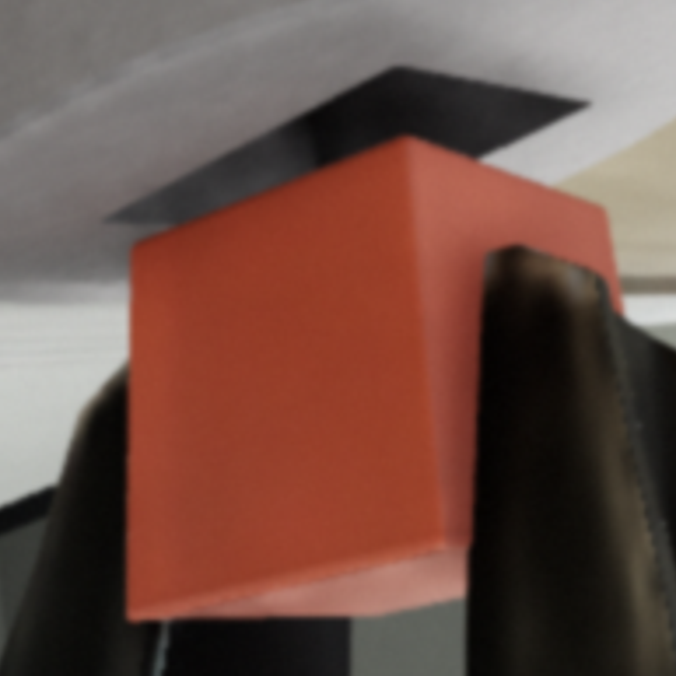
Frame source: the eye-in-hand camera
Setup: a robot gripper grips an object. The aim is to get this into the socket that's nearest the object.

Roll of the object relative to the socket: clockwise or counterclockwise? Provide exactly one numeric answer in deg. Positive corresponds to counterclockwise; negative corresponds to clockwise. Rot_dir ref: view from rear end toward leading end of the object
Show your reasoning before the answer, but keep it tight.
Across its leading end, its midline runs from (250, 269) to (517, 170)
Matched to the socket, that would run from (248, 268) to (519, 171)
So it's rolled about 1° counterclockwise
Final answer: 1
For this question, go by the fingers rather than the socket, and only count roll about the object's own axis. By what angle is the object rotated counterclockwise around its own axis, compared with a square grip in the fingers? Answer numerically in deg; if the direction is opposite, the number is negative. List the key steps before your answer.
Across its leading end, its midline runs from (250, 269) to (517, 170)
Square in the fingers, that would run from (239, 266) to (526, 174)
So it's rolled about 6° counterclockwise
Final answer: 6
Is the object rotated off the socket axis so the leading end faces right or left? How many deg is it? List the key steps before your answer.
Leading end at (376, 222)
20 mm back along its center line: (397, 473)
If it were straight, that would be at (440, 466)
The difference has a component of 42.8 px left
At about 12.99 px/mm, that's 42.8 / 12.99 = 3.3 mm
Its rear end leans asin(3.3 / 20) = 9° that way, so its leading end points right
Final answer: Right, 9 deg
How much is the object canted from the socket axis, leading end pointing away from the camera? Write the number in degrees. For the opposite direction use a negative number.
5
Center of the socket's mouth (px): (359, 159)
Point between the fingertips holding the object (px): (418, 324)
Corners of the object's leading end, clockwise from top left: (126, 241), (406, 129), (609, 204), (354, 292)
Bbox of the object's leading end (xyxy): [126, 129, 609, 292]
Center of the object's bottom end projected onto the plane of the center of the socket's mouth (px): (361, 164)
